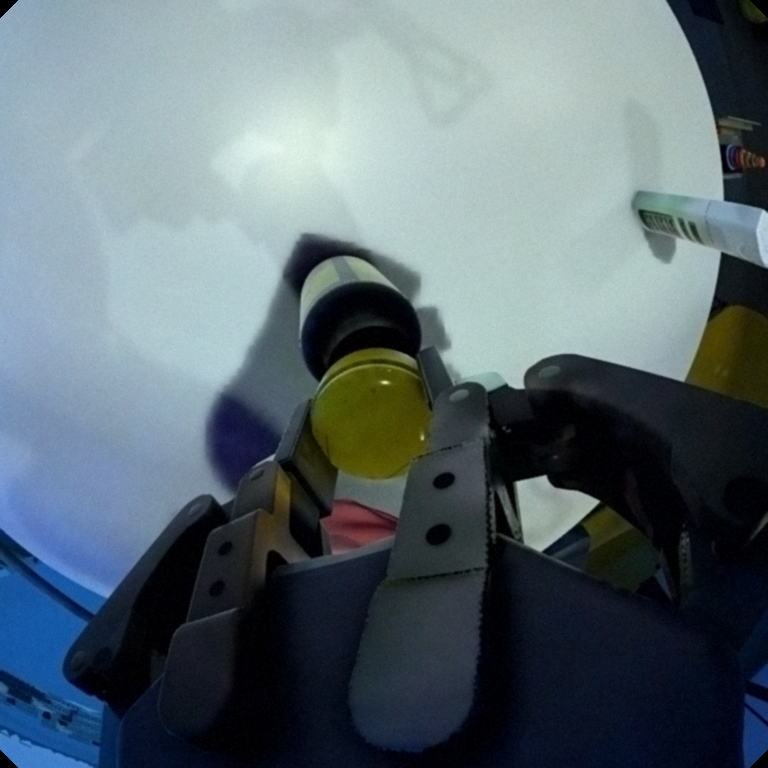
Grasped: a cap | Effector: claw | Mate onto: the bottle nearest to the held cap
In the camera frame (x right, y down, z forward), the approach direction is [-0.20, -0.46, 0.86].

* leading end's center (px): (377, 406)
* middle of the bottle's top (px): (373, 370)
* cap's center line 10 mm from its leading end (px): (377, 421)
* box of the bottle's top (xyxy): [327, 326, 419, 410]
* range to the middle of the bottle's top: 12.3 cm
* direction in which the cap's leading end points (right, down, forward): [-0.02, -0.41, 0.91]
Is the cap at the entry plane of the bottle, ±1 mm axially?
no
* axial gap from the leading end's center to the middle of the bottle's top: 8 mm
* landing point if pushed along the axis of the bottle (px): (372, 393)
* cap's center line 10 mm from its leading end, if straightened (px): (383, 422)
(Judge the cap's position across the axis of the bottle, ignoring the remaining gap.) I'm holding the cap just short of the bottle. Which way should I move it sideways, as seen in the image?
Right.
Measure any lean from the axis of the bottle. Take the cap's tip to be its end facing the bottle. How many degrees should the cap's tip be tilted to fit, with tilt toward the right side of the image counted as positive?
-9°
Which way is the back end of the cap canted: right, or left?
It's canted left.
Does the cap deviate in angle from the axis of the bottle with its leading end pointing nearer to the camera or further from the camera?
further
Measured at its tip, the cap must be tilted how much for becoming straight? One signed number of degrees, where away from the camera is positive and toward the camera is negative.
-7°
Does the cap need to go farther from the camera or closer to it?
Closer to the camera, by 8 mm.
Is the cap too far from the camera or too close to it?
Too far from the camera, by 8 mm.
